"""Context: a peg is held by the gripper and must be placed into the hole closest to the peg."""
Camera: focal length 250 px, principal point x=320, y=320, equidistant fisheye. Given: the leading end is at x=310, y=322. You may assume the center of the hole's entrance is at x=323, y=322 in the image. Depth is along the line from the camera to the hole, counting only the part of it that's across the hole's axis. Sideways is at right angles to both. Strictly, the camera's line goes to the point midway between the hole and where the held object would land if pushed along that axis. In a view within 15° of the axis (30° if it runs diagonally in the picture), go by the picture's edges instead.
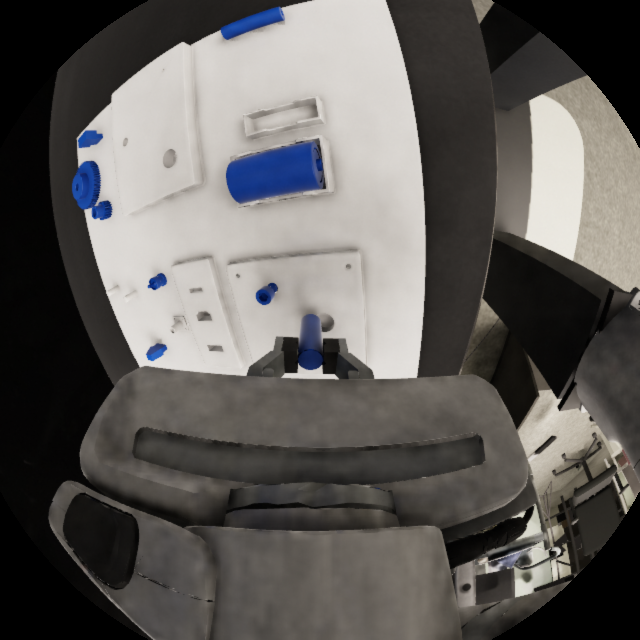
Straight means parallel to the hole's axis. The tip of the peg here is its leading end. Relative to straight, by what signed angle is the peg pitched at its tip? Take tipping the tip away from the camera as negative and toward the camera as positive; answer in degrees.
-6°
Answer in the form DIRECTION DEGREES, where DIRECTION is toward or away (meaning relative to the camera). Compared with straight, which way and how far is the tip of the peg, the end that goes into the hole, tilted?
away 6
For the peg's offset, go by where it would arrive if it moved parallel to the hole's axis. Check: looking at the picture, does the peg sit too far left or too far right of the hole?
Too far left
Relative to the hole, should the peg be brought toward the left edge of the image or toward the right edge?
It should be brought toward the right edge.
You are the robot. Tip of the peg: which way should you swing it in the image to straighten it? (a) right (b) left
a
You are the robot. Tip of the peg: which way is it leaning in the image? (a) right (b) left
b
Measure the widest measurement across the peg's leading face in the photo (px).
21
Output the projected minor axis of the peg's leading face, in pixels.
18
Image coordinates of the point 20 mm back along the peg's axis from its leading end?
x=310, y=336
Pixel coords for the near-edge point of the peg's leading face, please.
x=314, y=314
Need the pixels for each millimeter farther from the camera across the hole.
1.1
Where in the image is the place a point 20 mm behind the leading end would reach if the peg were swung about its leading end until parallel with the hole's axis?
x=304, y=336
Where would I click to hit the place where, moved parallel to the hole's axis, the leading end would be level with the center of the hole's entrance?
x=312, y=318
